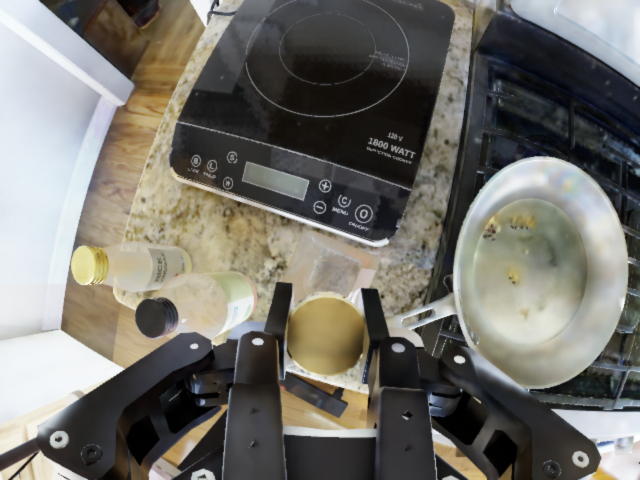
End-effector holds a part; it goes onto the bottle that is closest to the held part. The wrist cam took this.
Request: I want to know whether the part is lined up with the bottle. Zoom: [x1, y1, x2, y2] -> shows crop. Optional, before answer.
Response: [200, 200, 430, 430]
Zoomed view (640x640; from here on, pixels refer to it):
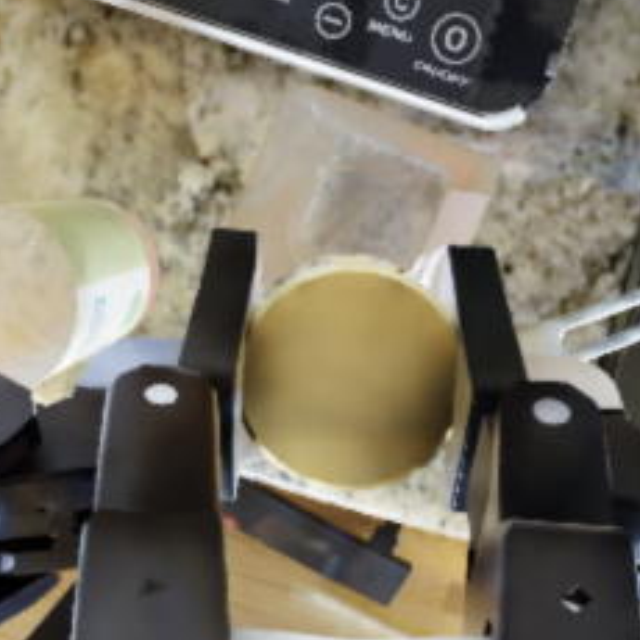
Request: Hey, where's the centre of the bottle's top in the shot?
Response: [333, 248]
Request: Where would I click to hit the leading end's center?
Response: [348, 357]
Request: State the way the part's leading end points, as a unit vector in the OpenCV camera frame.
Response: [-0.01, 0.08, 1.00]
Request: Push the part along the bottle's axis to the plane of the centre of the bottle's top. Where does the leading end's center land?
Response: [349, 354]
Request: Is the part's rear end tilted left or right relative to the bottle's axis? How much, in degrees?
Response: 5° right
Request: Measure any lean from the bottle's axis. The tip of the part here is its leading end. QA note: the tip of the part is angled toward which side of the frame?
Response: Left
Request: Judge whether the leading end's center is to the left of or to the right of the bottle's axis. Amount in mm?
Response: 2.3 mm right
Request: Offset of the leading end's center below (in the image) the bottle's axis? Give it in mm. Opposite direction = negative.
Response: 16.0
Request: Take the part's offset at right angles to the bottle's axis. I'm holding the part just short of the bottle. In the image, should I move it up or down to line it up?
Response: up
